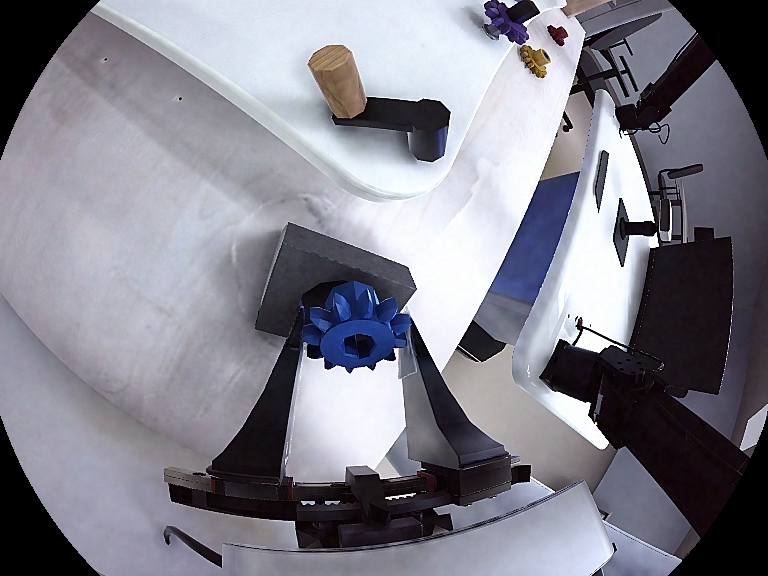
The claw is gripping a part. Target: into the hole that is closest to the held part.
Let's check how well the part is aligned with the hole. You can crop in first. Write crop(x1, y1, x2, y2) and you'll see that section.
crop(270, 200, 450, 380)
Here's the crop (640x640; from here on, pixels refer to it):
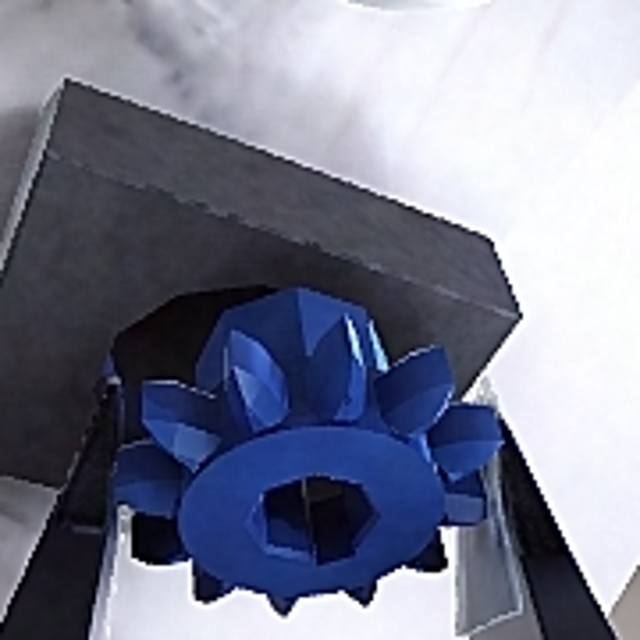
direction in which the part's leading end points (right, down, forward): [-0.17, -0.63, 0.76]
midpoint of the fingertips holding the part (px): (299, 412)
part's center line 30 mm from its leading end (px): (313, 520)
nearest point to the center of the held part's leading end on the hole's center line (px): (241, 429)
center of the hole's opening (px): (239, 401)
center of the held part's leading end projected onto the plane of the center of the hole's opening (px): (288, 334)

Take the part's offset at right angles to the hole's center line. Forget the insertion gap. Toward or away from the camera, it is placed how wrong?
Too much toward the camera

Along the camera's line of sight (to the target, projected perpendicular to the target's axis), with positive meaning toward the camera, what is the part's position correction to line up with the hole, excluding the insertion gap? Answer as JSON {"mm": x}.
{"mm": -13.0}
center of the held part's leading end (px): (291, 361)
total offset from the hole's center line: 15.6 mm
